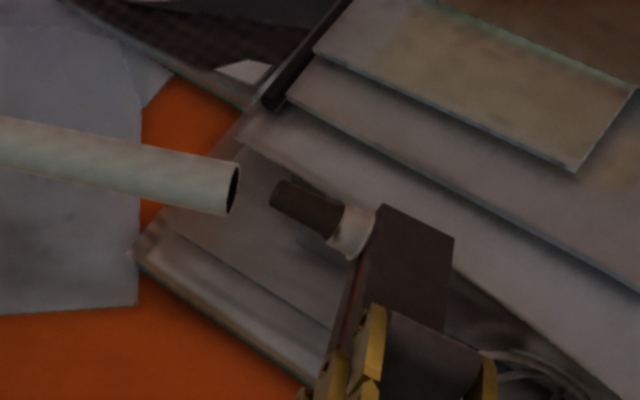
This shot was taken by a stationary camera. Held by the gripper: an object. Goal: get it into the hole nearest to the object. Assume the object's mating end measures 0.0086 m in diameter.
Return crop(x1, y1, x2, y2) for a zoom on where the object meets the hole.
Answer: crop(210, 50, 400, 240)
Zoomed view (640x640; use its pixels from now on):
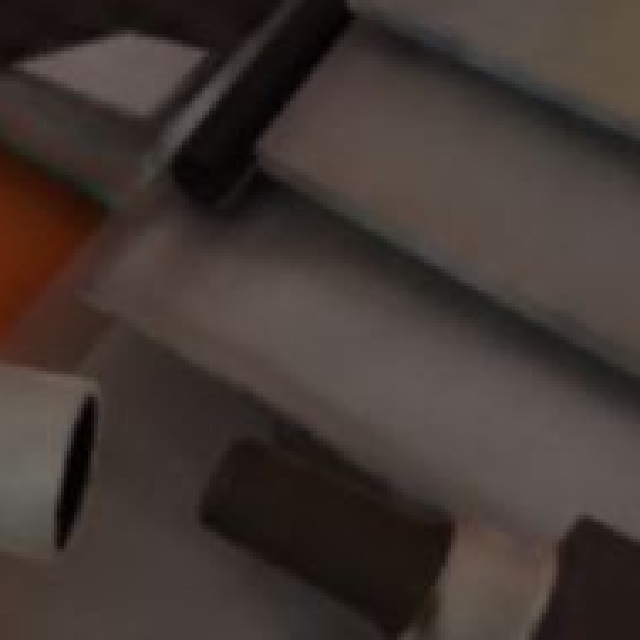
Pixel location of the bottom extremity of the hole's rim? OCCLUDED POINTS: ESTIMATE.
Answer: (60, 552)
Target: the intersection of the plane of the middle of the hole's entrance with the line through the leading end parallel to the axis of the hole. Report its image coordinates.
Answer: (78, 448)
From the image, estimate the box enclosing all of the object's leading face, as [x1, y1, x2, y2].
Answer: [194, 432, 243, 523]
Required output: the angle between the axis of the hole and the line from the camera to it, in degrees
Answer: 79°
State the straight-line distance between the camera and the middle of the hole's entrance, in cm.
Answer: 35.8 cm
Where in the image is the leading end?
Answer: (218, 478)
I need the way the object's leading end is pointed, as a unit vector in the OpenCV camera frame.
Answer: [-0.87, -0.45, -0.20]
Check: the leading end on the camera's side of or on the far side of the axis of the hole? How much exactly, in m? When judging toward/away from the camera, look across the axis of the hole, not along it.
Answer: camera's side, 0.0016 m
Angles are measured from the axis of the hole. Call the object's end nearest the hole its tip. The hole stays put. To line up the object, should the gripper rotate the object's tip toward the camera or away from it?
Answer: Rotate the tip 19° away from the camera.
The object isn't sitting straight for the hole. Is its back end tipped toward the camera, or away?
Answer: Away
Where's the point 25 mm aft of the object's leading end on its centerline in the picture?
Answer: (487, 615)
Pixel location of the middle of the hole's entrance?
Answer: (77, 473)
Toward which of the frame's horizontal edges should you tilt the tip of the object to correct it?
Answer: Toward the bottom edge
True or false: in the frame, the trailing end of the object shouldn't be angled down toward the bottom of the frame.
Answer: True
